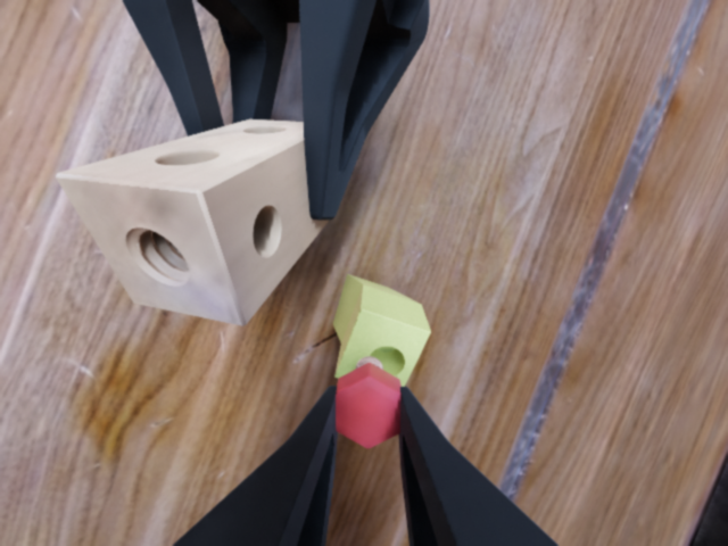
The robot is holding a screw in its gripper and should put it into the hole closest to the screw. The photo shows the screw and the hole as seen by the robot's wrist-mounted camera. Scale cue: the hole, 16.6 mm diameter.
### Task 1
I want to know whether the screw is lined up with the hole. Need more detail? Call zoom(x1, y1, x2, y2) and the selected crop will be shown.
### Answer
zoom(300, 340, 440, 480)
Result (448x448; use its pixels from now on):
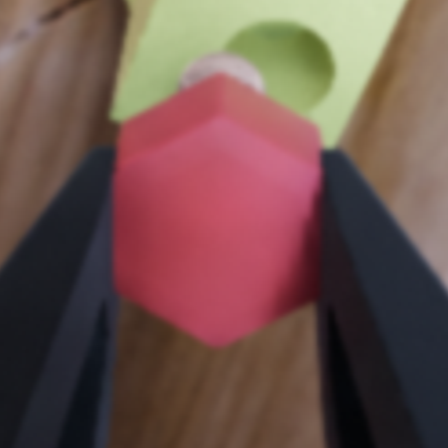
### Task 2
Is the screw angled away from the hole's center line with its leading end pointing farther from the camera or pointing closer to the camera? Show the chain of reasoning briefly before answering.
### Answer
Leading end at [221, 91]
30 mm back along its center line: [219, 217]
If it were straight, that would be at [216, 267]
The difference has a component of 45.8 px closer to the camera
At about 7.39 px/mm, that's 45.8 / 7.39 = 6.2 mm
Its rear end leans asin(6.2 / 30) = 12° that way, so its leading end points farther from the camera
So: farther
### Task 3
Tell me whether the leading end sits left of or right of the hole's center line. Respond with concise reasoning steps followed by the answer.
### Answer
Leading end at [221, 91], hole at [276, 70]
Gap along the axis ≈ 4.4 mm
Pushed straight in, it lands at [221, 71]
Its miss has a component of 54.5 px left
Scale that way ≈ 7.02 px/mm
Offset = 54.5 / 7.02 = 7.8 mm
So: left
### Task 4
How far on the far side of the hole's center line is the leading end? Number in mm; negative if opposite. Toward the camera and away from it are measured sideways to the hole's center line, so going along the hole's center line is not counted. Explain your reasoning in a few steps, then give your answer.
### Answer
Leading end at [221, 91], hole at [276, 70]
Gap along the axis ≈ 4.4 mm
Pushed straight in, it lands at [221, 71]
Its miss has a component of 1.1 px farther from the camera
Scale that way ≈ 5.95 px/mm
Offset = 1.1 / 5.95 = 0.2 mm
So: 0.2
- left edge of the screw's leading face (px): [177, 91]
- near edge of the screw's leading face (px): [220, 49]
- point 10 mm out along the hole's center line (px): [279, 116]
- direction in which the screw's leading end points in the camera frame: [0.03, -0.12, 0.99]
